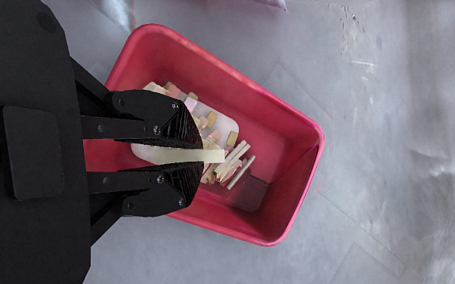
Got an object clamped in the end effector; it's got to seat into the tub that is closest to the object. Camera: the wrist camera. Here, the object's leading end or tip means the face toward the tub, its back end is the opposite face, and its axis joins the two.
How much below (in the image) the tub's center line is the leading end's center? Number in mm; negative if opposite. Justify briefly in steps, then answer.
Leading end at (191, 156), tub at (222, 150)
Gap along the axis ≈ 1.9 mm
Pushed straight in, it lands at (191, 156)
Its miss has a component of 5.8 px toward the bottom of the picture
Scale that way ≈ 1.19 px/mm
Offset = 5.8 / 1.19 = 4.9 mm
=> 4.9
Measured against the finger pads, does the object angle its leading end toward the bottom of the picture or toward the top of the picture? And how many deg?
Unclear from this view: probably between 25° up and 19° down. I'd look again from closer, or from another side.
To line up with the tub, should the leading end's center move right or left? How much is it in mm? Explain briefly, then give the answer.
Leading end at (191, 156), tub at (222, 150)
Gap along the axis ≈ 1.9 mm
Pushed straight in, it lands at (191, 156)
Its miss has a component of 31.4 px left
Scale that way ≈ 1.24 px/mm
Offset = 31.4 / 1.24 = 25.3 mm
=> Right, 25.3 mm
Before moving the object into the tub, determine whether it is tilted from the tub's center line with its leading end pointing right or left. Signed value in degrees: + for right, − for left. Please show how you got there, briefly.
Leading end at (191, 156)
10 mm back along its center line: (192, 156)
If it were straight, that would be at (192, 156)
The difference has a component of 0.1 px right
At about 1.38 px/mm, that's 0.1 / 1.38 = 0.1 mm
Its back end leans asin(0.1 / 10) = 1° that way, so its leading end points left
=> -1
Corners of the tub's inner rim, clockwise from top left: (146, 20), (327, 133), (278, 246), (67, 176)
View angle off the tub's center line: 9°
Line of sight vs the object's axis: 3°
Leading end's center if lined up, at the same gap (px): (223, 150)
